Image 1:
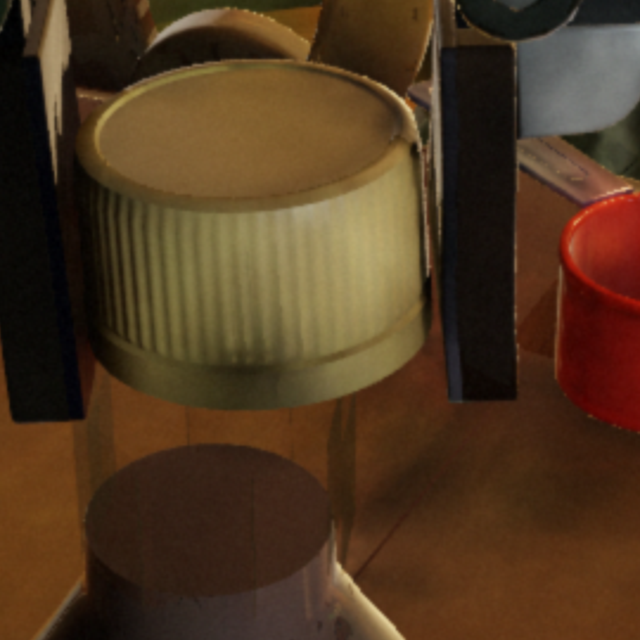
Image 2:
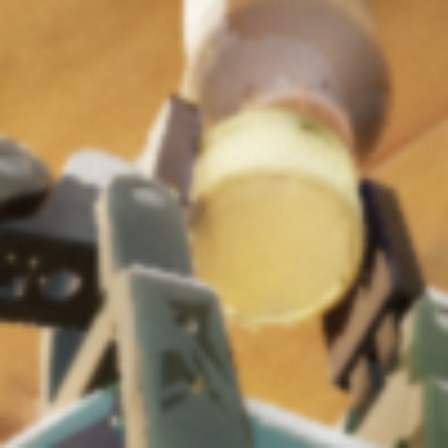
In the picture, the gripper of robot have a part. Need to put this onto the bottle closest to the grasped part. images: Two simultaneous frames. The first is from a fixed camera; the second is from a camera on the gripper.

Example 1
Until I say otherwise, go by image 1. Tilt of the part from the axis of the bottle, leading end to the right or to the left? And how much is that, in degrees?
Right, 3°
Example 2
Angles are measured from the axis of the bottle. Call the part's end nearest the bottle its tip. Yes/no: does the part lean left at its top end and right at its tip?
yes
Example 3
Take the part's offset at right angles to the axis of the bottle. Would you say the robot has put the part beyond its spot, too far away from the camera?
Yes
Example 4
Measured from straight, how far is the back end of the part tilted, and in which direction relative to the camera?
4°, away from the camera
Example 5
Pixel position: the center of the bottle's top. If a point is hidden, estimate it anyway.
(215, 400)
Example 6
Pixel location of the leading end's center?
(261, 318)
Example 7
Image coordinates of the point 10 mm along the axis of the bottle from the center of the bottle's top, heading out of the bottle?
(212, 315)
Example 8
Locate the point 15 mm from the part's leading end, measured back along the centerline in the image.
(251, 180)
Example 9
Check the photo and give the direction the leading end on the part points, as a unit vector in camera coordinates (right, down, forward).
[-0.01, 0.85, 0.53]
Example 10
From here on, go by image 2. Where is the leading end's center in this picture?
(269, 191)
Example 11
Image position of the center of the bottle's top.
(293, 175)
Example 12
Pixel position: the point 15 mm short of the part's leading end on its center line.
(270, 231)
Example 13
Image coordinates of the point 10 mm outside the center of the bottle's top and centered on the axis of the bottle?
(295, 195)
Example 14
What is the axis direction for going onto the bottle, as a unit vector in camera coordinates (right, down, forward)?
[0.00, -0.24, 0.97]
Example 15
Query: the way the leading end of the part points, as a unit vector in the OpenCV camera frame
[-0.02, -0.32, 0.95]
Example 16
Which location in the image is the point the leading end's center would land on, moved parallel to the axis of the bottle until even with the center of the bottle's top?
(268, 174)
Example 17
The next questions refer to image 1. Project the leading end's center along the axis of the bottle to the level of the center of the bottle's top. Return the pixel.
(262, 389)
